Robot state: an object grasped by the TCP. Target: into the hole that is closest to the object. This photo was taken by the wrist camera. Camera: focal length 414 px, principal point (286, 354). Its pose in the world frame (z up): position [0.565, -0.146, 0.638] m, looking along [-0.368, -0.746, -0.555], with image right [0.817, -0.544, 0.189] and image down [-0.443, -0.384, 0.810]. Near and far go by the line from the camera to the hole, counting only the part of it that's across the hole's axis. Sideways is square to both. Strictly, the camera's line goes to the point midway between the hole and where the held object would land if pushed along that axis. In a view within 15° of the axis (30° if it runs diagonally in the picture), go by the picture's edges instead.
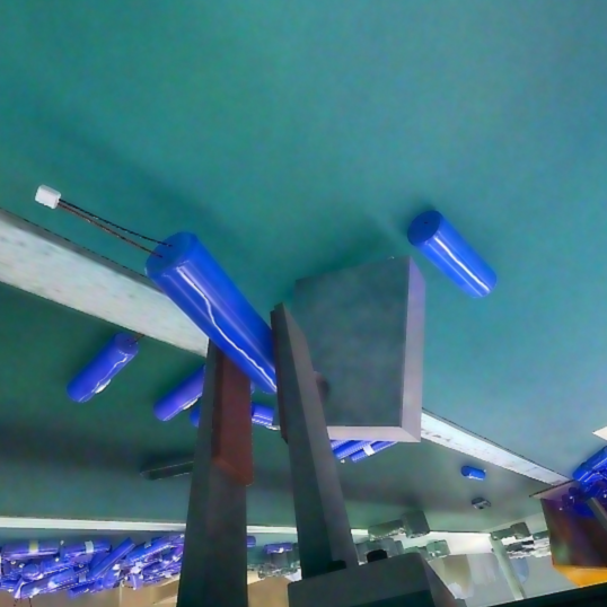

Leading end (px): (278, 375)
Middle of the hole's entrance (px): (309, 392)
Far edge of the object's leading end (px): (265, 367)
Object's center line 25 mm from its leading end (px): (245, 338)
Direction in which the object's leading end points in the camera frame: [0.46, 0.56, 0.69]
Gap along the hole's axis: 27 mm
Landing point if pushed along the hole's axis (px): (312, 396)
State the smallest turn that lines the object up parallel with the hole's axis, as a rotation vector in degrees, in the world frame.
[9, 0, 7]
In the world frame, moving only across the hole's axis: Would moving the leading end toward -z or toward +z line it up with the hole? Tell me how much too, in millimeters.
2 mm -z
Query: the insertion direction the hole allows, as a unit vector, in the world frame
[0.00, -1.00, 0.00]
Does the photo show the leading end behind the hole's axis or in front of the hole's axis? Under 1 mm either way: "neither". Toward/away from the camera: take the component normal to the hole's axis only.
In front
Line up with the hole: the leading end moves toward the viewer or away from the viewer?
Away
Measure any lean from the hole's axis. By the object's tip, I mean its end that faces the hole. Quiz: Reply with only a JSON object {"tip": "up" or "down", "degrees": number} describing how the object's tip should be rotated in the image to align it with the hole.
{"tip": "up", "degrees": 11}
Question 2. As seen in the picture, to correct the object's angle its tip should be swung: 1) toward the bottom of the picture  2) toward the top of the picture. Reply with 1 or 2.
2
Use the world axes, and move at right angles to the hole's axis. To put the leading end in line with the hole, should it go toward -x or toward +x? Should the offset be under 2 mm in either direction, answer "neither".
neither
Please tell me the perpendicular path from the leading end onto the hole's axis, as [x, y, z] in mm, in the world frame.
[-0.8, 0.0, -2.4]
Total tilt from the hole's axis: 12°
